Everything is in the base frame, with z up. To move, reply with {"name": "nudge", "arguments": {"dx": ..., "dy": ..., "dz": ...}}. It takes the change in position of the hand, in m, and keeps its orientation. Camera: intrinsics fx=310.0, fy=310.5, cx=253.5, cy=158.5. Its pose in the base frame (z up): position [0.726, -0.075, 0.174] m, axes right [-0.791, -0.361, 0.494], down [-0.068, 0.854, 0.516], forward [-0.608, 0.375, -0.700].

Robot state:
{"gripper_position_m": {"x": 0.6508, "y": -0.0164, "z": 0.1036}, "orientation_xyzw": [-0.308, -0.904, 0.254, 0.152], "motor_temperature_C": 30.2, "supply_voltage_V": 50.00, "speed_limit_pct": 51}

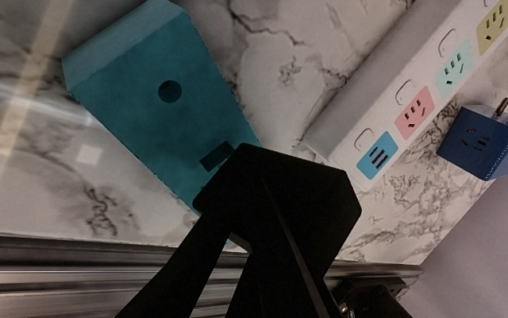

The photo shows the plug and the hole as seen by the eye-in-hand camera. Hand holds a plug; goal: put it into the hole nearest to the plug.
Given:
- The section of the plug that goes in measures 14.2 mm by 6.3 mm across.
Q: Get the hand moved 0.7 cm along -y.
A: {"name": "nudge", "arguments": {"dx": 0.0000, "dy": -0.0070, "dz": 0.0000}}
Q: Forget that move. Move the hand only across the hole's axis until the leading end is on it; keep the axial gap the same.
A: {"name": "nudge", "arguments": {"dx": -0.0045, "dy": -0.0077, "dz": 0.0000}}
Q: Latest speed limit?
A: 51%
